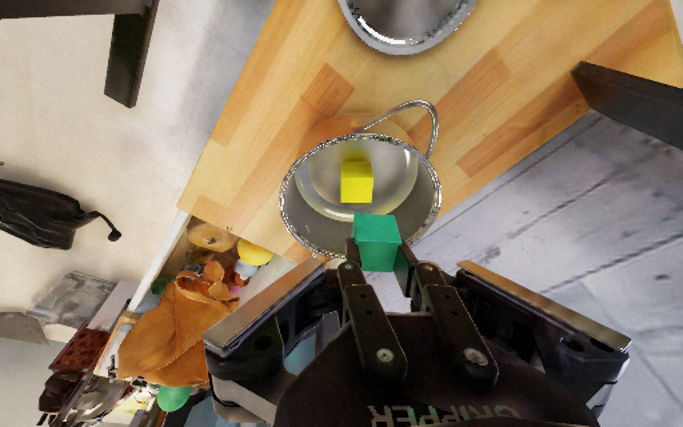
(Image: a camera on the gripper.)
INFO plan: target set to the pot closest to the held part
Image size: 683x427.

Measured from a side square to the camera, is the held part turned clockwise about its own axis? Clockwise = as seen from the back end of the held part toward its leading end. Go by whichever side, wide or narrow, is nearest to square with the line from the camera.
Yes
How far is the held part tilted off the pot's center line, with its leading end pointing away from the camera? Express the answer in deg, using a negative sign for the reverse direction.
3
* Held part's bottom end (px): (371, 228)
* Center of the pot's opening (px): (359, 210)
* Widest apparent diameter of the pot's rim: 151 px
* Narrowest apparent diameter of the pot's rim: 118 px
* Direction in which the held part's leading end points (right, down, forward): [0.00, -0.60, 0.80]
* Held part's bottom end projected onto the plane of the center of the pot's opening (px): (368, 210)
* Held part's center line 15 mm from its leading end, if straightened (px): (373, 243)
